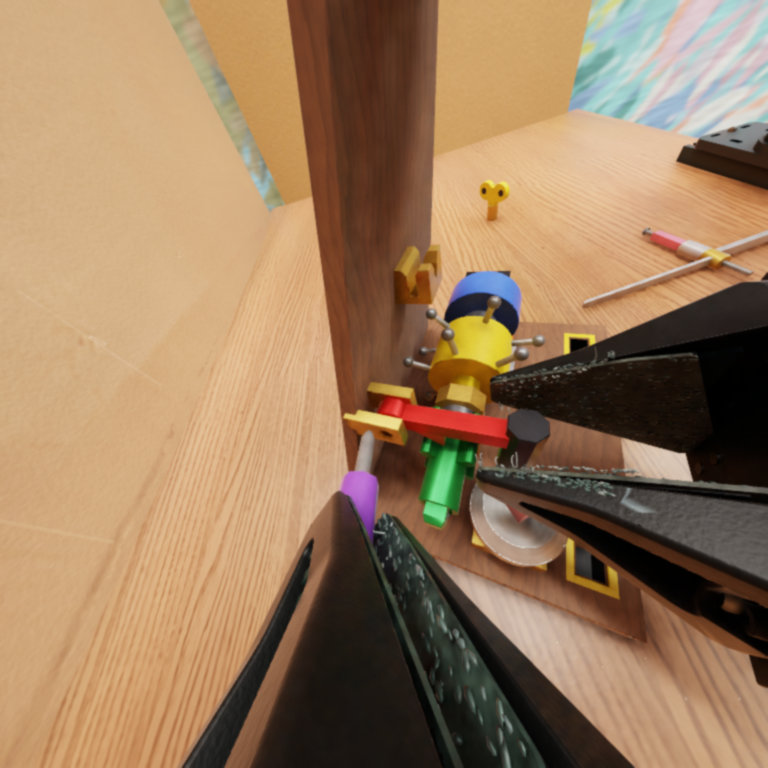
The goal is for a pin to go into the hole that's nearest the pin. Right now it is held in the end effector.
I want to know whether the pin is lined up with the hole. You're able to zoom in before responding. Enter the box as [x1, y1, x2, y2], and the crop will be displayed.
[320, 400, 420, 500]
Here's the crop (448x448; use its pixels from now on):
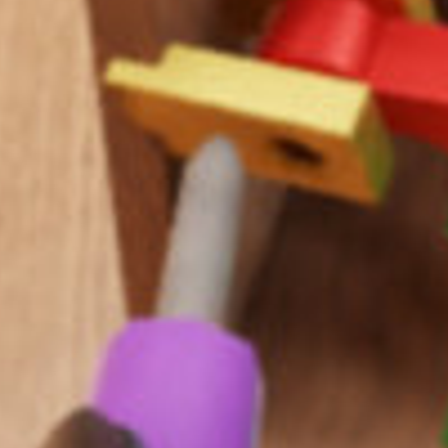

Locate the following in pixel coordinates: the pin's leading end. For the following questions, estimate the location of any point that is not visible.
(220, 144)

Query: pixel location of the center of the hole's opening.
(294, 156)

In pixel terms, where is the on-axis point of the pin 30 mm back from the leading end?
(171, 422)

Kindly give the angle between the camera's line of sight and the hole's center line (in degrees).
69.7 degrees

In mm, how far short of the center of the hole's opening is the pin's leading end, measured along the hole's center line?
3 mm

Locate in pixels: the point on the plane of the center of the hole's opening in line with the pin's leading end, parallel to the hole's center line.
(230, 120)

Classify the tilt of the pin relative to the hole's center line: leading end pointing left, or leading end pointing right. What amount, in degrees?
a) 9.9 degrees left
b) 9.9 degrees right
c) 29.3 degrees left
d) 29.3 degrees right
a

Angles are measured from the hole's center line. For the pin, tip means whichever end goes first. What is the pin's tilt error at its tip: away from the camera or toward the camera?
The tip is off by 24.2° away from the camera.

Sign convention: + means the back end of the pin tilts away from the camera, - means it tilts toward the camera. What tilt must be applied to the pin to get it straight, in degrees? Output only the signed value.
+24.2

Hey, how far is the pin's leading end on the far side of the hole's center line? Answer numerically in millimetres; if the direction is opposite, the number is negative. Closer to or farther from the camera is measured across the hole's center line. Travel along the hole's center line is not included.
-3

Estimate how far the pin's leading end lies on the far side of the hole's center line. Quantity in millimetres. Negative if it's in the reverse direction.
-3
